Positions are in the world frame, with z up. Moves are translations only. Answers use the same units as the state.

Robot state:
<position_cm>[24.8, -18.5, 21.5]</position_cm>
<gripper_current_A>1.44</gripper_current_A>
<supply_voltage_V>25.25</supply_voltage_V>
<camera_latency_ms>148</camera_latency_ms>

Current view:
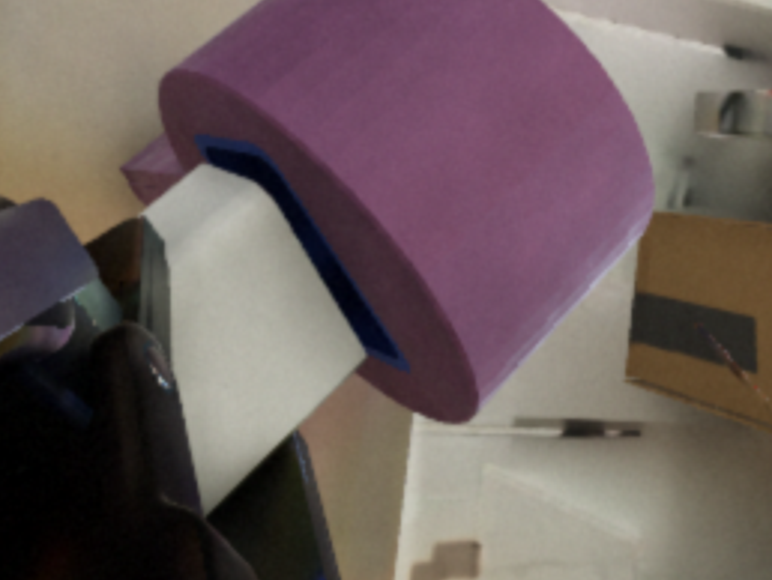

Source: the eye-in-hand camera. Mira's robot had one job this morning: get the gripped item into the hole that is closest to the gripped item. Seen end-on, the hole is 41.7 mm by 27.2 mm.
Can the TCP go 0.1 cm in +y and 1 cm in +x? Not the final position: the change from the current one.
[1.0, 0.1, 0.0]
